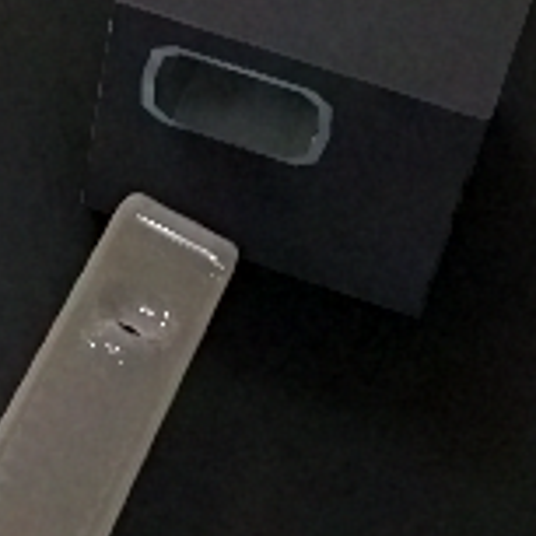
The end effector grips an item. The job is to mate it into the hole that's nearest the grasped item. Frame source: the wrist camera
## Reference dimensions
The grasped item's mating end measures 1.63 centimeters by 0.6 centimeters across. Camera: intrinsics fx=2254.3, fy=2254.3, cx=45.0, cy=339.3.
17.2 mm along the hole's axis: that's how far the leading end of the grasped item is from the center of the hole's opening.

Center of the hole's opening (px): [235, 106]

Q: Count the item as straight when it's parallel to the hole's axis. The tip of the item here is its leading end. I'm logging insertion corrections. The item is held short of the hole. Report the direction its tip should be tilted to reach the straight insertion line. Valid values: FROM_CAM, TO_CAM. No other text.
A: TO_CAM

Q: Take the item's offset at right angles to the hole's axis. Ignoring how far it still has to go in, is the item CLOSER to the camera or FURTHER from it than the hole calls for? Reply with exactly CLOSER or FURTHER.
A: FURTHER

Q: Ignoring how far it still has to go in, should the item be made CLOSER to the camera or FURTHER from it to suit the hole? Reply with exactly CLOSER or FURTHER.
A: CLOSER

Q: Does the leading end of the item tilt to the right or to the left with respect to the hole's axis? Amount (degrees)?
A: 2° right

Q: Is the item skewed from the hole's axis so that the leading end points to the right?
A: Yes
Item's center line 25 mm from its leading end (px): [114, 355]

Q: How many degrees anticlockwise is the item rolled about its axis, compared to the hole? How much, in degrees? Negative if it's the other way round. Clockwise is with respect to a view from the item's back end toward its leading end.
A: -12

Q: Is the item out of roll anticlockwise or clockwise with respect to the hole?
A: Clockwise
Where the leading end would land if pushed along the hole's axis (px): [222, 137]
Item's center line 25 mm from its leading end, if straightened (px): [114, 373]
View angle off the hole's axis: 44°
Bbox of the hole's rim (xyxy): [154, 55, 318, 156]
